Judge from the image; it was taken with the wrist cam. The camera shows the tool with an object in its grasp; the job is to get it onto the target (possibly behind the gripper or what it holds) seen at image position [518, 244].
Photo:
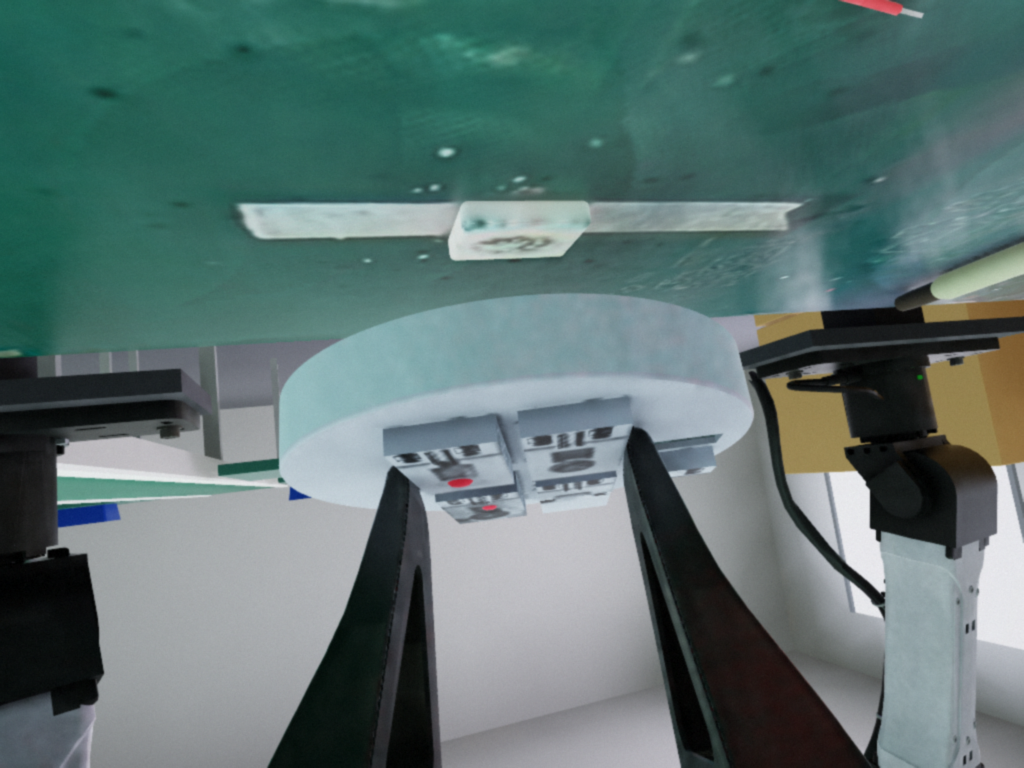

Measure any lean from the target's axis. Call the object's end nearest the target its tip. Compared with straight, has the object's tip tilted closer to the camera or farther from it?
Farther from the camera.
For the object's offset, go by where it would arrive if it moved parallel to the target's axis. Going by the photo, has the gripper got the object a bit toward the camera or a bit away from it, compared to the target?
A bit away from the camera, 7.6 mm.
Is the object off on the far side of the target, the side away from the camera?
Yes
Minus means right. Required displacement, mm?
-5.3 mm
